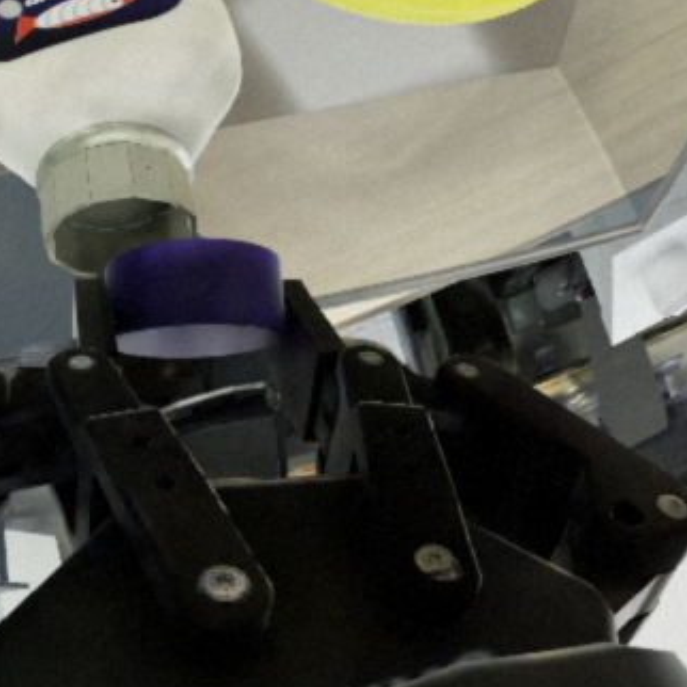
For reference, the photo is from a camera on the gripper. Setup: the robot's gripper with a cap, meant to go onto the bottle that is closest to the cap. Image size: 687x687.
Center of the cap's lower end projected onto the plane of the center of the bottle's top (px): (185, 234)
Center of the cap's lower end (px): (191, 266)
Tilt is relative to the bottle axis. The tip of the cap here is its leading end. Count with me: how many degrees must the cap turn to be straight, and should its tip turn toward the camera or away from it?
13 degrees, away from the camera.
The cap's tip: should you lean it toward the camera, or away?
away
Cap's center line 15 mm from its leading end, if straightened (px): (202, 325)
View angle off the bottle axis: 58°
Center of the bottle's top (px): (121, 240)
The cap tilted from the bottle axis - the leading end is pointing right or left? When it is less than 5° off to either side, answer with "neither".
Right
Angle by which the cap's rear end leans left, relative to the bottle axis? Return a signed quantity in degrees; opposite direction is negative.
6
